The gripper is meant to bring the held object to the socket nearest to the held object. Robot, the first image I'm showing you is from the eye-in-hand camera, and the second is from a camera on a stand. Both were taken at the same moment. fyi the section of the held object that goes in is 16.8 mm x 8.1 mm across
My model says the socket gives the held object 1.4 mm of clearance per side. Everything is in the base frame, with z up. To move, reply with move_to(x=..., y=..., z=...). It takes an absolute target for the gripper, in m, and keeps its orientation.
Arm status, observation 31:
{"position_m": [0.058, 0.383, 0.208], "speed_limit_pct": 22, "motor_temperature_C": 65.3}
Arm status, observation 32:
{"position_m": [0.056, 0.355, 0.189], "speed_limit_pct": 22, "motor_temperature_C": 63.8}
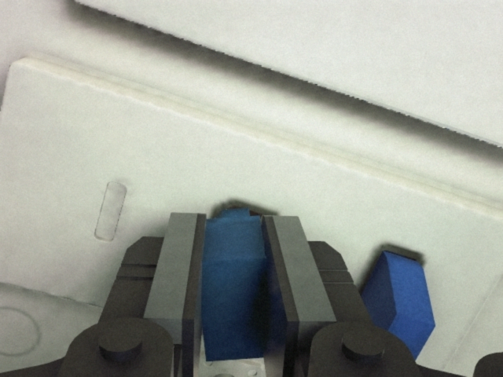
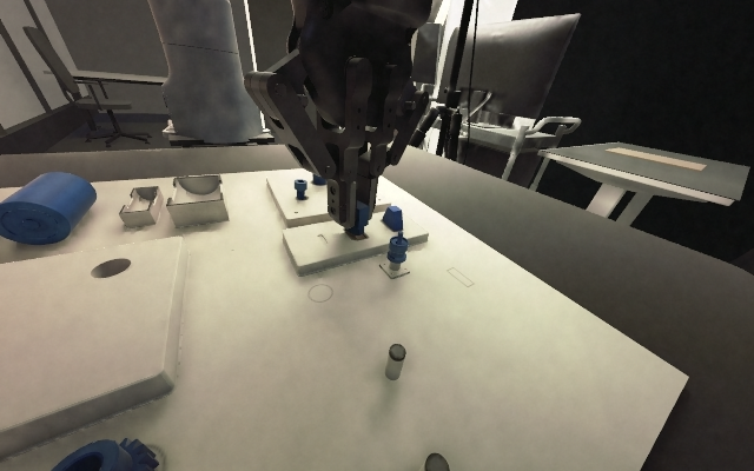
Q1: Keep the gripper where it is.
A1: move_to(x=0.056, y=0.355, z=0.189)
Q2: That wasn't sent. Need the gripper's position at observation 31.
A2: [0.058, 0.383, 0.208]
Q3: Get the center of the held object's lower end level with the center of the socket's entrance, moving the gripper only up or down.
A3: move_to(x=0.056, y=0.355, z=0.188)
